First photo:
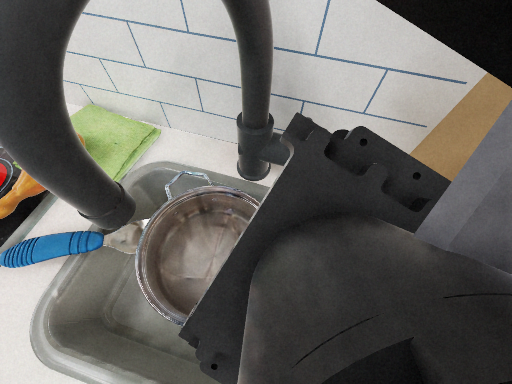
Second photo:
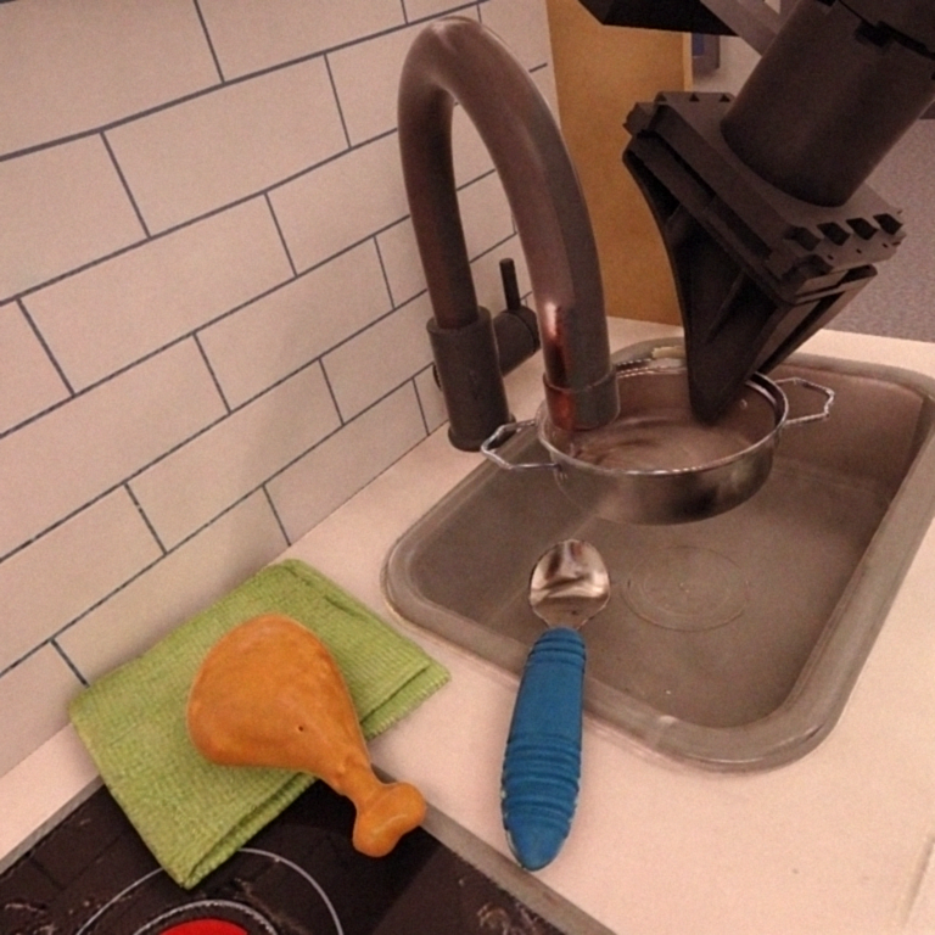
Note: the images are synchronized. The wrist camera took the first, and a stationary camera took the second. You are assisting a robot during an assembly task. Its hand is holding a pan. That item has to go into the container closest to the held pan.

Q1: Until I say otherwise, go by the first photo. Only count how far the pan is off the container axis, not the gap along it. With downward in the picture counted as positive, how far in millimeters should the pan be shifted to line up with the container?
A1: +8 mm
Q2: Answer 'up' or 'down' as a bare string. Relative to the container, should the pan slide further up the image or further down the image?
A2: down
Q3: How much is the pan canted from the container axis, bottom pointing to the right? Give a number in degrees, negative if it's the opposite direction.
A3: -4
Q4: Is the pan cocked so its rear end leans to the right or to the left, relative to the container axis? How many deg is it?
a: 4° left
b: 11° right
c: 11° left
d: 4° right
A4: d
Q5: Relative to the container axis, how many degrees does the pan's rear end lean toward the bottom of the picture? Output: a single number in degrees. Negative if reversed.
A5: -1
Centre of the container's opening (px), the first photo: (216,268)
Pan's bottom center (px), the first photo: (214,257)
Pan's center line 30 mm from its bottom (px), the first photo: (212,246)
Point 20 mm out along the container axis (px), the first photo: (213,262)
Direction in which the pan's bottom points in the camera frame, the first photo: [-0.11, 0.52, 0.85]
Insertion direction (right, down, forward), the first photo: [-0.03, 0.50, 0.86]
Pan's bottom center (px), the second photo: (659,471)
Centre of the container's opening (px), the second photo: (679,476)
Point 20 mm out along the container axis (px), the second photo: (678,438)
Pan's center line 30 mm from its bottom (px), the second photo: (656,409)
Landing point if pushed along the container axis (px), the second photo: (660,477)
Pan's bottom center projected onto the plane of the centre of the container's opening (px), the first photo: (215,258)
